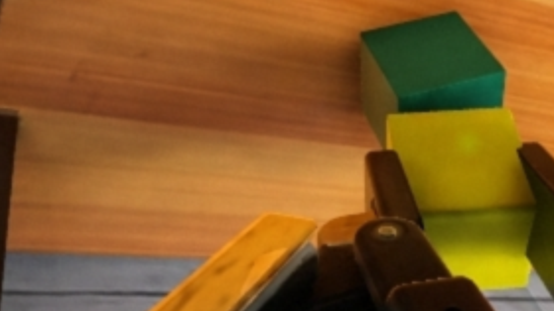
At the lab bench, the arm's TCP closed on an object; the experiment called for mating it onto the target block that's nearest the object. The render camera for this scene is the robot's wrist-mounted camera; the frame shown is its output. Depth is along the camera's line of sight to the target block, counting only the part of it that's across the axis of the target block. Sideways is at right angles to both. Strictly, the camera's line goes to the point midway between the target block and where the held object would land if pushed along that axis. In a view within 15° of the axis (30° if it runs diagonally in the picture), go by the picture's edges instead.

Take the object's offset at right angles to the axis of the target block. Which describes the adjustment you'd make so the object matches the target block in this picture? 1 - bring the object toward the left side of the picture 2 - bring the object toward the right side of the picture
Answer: 2
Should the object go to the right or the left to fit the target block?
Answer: It should go to the right.
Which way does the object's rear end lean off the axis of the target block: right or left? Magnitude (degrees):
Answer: Left, 14°
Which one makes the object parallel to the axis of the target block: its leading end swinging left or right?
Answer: Left
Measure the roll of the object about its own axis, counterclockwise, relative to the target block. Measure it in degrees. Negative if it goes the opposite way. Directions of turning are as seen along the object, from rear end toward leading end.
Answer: 0
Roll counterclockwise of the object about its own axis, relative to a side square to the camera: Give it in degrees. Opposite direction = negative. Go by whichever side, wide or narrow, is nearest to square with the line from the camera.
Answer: -12
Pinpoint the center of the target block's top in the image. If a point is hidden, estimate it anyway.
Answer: (451, 127)
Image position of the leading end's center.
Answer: (444, 152)
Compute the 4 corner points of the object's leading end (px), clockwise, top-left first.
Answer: (386, 113), (509, 105), (497, 187), (385, 194)
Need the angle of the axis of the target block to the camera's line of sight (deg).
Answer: 50°
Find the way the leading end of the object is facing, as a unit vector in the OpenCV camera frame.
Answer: [-0.05, -0.58, 0.81]
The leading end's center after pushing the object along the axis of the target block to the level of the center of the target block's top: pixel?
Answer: (434, 135)
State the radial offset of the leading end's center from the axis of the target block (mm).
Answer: 5 mm
